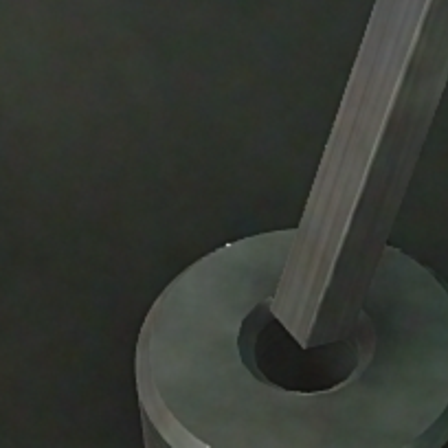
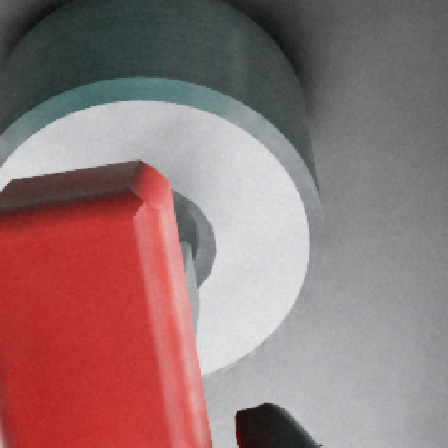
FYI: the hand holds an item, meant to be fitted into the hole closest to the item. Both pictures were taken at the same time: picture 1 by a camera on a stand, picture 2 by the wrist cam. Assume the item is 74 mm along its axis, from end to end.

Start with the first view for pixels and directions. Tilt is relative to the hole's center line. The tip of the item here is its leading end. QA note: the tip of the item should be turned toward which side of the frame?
Right

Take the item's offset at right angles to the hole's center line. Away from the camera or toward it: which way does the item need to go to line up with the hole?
away

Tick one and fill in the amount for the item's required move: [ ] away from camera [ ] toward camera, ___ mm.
Away from camera, 2.4 mm

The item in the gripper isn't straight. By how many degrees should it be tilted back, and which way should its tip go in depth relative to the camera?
10°, tip away from the camera

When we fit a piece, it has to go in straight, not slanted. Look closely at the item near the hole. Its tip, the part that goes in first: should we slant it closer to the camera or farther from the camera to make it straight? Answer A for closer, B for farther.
B

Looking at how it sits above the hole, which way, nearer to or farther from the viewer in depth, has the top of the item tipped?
Away from the viewer
